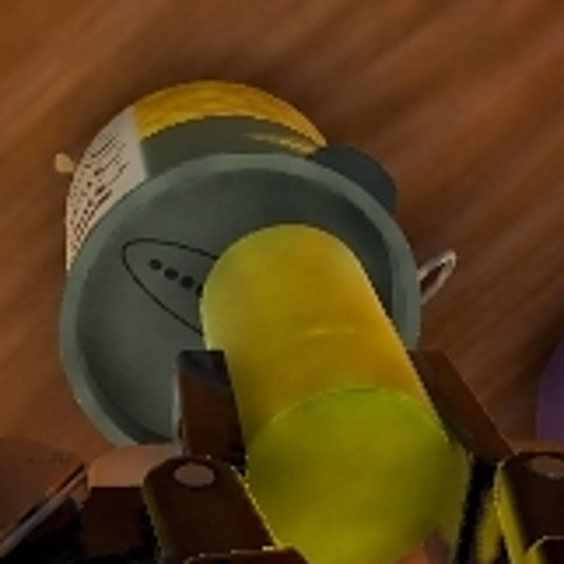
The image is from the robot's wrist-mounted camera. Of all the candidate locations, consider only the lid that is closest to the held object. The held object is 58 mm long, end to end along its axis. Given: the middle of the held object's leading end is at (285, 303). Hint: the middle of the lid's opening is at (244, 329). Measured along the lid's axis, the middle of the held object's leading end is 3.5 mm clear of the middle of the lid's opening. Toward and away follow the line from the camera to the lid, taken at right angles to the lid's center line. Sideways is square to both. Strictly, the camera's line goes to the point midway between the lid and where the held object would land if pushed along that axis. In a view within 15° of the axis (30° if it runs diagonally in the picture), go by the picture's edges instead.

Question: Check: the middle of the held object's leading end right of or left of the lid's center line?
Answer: Right
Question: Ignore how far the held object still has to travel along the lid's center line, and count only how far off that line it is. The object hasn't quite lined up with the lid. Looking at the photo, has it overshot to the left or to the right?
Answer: It has overshot to the right.
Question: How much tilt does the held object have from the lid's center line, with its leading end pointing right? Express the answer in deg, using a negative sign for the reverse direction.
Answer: 2
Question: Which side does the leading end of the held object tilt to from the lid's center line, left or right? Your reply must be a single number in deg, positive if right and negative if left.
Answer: 2
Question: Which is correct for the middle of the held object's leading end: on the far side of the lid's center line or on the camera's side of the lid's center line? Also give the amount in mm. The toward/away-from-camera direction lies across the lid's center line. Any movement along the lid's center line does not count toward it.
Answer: Camera's side, 3.8 mm
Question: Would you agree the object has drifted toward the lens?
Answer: Yes
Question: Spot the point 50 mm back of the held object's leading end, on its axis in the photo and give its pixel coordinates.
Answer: (333, 456)
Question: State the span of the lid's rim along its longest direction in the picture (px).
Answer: 332 px
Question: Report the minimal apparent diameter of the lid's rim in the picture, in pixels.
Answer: 293 px
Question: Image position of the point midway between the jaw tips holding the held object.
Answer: (308, 408)
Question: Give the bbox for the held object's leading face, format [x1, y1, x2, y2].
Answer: [200, 223, 368, 378]
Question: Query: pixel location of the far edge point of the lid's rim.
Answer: (293, 458)
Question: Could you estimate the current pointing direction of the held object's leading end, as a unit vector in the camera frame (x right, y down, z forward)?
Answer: [0.00, -0.36, 0.93]
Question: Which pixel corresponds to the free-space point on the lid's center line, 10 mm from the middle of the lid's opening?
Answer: (252, 355)
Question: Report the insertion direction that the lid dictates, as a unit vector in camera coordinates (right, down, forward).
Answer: [-0.05, -0.37, 0.93]
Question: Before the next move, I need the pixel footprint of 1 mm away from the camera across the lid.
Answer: 5.0
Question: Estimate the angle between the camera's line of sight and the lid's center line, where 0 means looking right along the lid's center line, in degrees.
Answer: 28°
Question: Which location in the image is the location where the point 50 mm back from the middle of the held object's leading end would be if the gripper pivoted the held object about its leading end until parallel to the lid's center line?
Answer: (350, 459)
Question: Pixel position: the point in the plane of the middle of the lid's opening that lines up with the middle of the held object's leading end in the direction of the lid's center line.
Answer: (281, 295)
